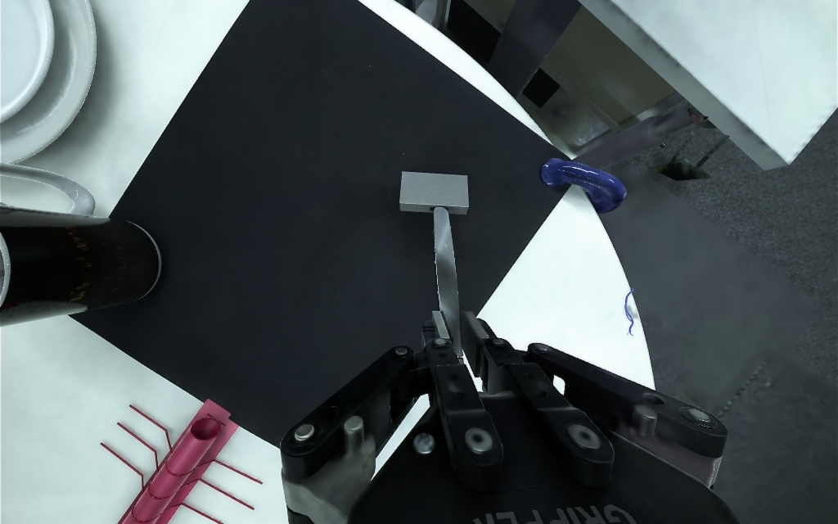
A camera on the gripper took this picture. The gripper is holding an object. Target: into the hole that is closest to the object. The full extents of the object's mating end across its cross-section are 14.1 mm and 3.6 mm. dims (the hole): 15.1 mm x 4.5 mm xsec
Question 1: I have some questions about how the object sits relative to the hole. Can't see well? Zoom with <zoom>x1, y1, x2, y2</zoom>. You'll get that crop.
<zoom>390, 170, 490, 270</zoom>
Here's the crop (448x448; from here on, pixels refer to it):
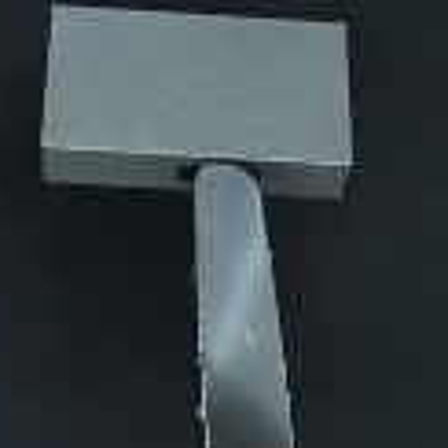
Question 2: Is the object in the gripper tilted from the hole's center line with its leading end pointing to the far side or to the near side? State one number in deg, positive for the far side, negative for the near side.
1.5
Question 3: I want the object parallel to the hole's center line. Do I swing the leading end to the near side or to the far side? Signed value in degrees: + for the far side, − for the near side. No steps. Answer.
-1.5
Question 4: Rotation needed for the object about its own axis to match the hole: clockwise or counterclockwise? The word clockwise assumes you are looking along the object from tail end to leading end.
counterclockwise
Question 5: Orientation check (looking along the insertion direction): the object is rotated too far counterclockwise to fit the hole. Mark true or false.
False
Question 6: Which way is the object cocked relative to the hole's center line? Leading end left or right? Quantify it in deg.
4.6 degrees left
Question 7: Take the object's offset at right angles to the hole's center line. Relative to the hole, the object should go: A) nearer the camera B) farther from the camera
B
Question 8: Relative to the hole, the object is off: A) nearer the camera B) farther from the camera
A
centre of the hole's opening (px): (218, 175)
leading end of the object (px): (222, 170)
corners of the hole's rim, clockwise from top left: (178, 165), (261, 170), (257, 184), (176, 180)
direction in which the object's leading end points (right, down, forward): [-0.04, -0.90, 0.43]
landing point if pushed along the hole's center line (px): (222, 160)
